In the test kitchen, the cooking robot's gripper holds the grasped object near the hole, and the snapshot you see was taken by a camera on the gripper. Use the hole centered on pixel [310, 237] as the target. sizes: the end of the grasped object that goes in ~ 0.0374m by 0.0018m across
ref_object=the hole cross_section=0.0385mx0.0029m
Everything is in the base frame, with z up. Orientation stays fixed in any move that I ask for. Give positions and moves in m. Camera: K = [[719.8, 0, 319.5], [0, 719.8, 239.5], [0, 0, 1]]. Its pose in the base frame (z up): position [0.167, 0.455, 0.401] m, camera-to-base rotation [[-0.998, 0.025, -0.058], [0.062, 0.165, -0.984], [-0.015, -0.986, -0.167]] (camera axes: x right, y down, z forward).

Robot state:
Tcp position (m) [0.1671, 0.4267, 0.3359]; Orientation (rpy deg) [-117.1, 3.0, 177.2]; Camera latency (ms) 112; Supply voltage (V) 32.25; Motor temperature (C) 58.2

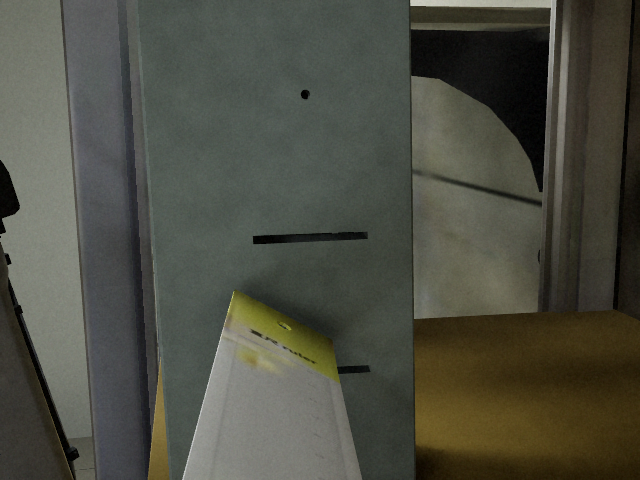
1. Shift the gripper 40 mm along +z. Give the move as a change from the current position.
[0.0000, 0.0000, 0.0400]
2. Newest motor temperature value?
58.2 C
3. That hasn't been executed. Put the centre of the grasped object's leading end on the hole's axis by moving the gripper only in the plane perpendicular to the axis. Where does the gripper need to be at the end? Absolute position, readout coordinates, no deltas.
[0.1574, 0.4267, 0.3621]
